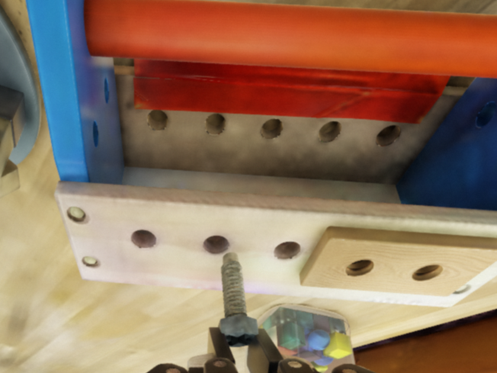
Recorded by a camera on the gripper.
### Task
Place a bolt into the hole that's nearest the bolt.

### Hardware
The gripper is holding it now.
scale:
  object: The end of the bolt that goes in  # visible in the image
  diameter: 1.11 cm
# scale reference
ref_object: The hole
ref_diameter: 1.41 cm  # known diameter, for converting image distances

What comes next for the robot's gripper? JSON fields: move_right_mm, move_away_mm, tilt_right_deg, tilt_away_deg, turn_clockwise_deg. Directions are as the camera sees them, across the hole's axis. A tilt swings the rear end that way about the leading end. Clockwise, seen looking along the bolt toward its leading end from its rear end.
{"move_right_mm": -8.0, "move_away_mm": -2.1, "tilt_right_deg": -4, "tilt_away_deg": -3, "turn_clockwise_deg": 0}
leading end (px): [230, 256]
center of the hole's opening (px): [215, 245]
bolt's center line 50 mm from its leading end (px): [237, 338]
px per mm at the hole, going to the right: 1.8

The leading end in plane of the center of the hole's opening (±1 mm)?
no
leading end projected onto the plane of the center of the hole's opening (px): [230, 247]
